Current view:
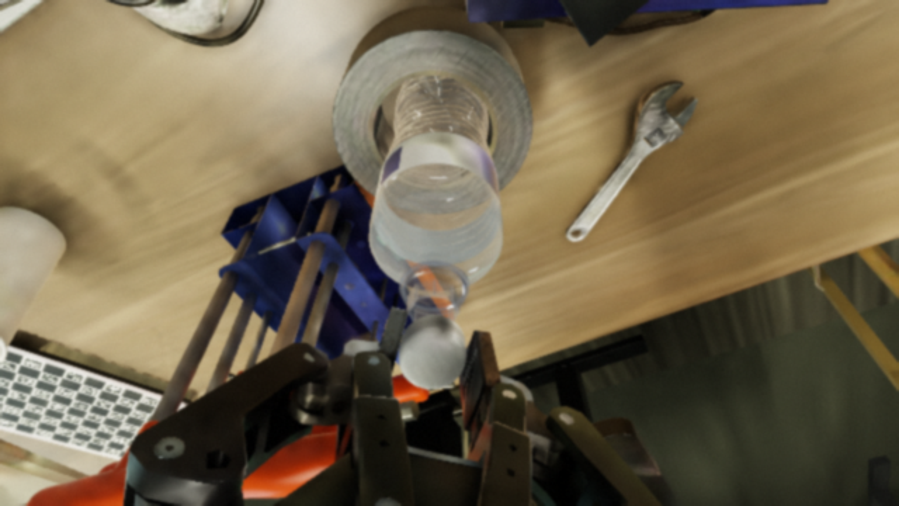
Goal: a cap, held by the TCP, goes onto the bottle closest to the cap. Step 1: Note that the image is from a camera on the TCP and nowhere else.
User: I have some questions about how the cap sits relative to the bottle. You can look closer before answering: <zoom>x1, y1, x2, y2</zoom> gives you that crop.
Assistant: <zoom>350, 250, 500, 400</zoom>
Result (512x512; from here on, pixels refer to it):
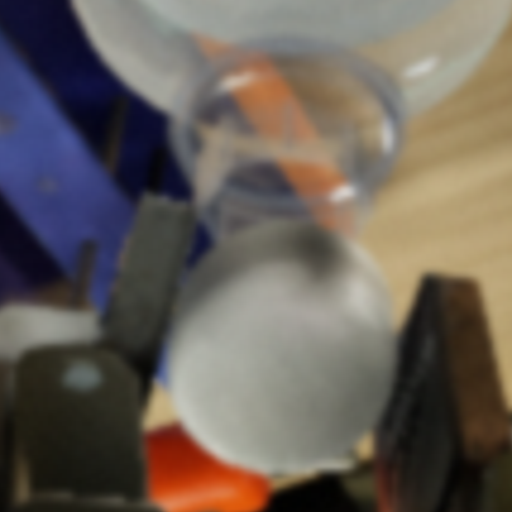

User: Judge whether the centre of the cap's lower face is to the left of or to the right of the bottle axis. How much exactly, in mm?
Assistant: 0 mm

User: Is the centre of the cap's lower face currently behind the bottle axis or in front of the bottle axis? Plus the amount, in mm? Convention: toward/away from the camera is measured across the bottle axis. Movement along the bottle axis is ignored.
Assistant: behind, 8 mm

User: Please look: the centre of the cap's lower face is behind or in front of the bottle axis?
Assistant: behind

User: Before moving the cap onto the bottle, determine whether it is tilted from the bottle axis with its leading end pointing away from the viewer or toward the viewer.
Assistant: away

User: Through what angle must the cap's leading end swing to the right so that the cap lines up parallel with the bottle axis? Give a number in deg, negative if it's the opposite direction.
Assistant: 0
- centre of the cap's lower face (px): [284, 324]
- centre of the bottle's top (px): [285, 210]
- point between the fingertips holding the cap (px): [285, 302]
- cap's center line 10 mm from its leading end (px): [283, 364]
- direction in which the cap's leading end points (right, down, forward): [-0.03, -0.27, 0.96]
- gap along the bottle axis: 10 mm
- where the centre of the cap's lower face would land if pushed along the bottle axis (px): [285, 256]
